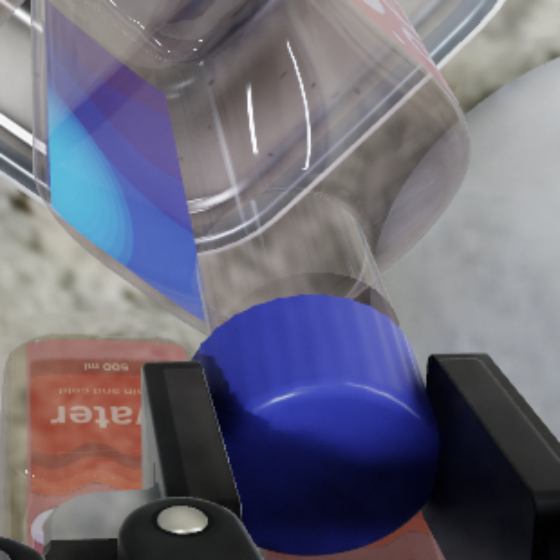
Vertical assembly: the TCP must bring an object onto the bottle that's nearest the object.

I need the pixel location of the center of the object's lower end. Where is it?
[299, 386]
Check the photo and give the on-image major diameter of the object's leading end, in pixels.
236 px
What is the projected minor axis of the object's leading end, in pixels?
173 px
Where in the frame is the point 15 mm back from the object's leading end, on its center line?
[319, 468]
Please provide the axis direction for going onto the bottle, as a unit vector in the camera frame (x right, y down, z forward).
[-0.01, -0.52, 0.86]
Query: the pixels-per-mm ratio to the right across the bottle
7.4
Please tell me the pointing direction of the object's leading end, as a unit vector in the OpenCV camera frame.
[0.00, -0.55, 0.84]
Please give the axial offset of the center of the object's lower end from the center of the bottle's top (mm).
6.6 mm
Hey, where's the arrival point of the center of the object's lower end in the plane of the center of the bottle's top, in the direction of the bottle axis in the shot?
[291, 355]
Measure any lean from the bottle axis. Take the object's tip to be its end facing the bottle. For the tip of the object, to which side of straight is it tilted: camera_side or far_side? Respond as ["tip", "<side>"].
["tip", "camera_side"]
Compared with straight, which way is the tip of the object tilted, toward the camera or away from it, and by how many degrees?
Toward the camera, 2°
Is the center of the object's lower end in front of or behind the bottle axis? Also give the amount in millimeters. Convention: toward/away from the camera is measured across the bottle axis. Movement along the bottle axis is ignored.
Behind, 0.3 mm
